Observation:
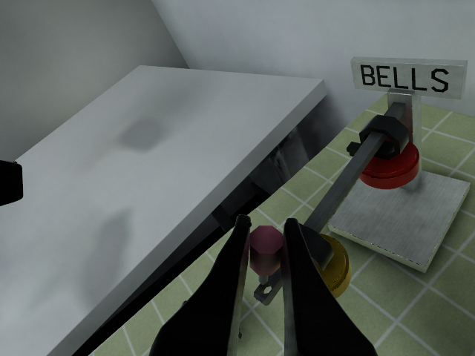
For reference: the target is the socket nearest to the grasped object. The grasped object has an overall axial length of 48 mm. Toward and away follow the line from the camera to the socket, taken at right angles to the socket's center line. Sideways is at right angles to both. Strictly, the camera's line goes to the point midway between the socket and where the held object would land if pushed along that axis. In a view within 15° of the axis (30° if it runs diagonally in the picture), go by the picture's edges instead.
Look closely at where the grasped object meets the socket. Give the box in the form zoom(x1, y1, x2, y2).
zoom(220, 230, 320, 330)
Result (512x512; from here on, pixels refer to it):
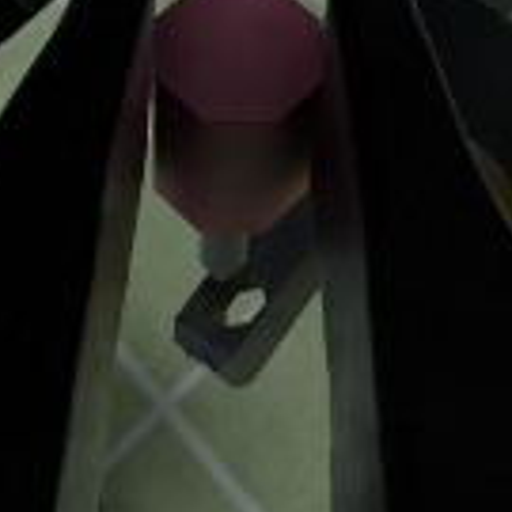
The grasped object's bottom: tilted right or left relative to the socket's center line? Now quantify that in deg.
left, 16°
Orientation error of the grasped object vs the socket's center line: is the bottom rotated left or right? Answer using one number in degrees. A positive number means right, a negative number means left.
-16
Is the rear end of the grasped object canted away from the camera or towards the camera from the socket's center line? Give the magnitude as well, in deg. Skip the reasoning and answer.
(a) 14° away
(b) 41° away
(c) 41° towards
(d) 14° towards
d
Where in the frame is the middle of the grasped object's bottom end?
(220, 271)
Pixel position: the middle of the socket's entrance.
(234, 294)
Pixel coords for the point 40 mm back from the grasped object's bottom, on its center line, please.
(234, 92)
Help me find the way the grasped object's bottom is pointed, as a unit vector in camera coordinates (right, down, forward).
[0.03, 0.66, 0.75]
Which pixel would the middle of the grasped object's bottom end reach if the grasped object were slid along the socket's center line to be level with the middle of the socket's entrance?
(234, 289)
